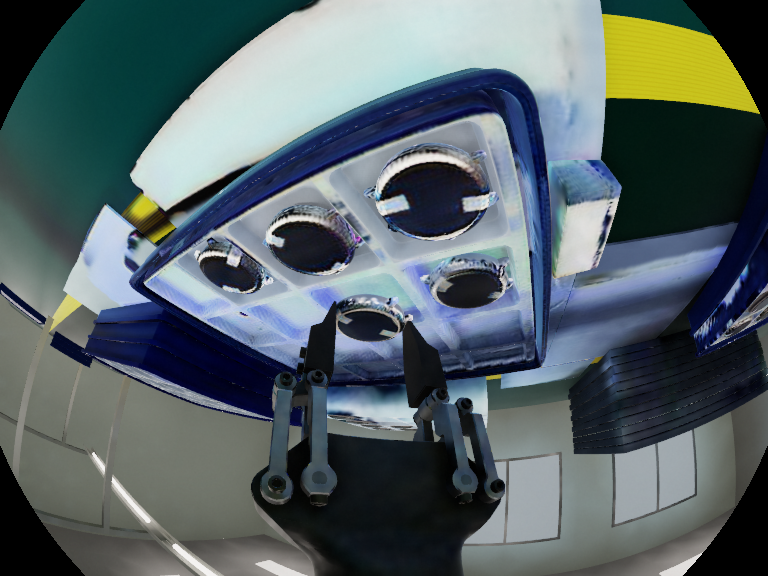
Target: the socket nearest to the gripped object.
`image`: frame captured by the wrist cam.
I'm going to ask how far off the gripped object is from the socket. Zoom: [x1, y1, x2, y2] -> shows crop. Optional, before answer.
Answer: [300, 200, 490, 390]
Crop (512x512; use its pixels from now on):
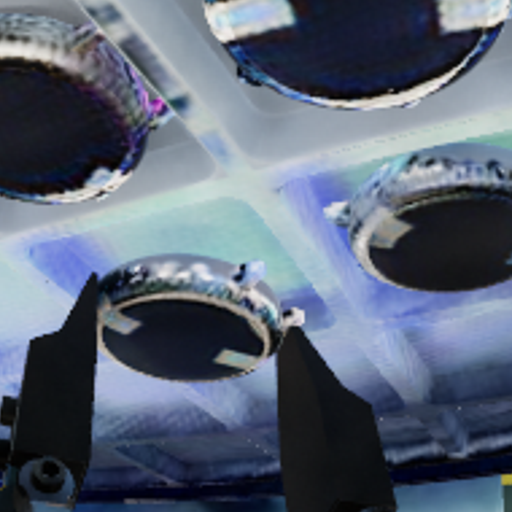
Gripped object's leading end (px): (186, 300)
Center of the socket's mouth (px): (185, 291)
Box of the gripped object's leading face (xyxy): [99, 247, 274, 343]
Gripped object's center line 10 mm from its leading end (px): (183, 336)
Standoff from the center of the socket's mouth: 2.2 mm
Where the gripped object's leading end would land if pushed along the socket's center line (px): (187, 291)
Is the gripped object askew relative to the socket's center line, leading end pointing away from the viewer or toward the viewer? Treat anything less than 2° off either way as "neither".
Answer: Away
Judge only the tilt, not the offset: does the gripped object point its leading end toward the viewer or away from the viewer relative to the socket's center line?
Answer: Away
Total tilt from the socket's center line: 5°
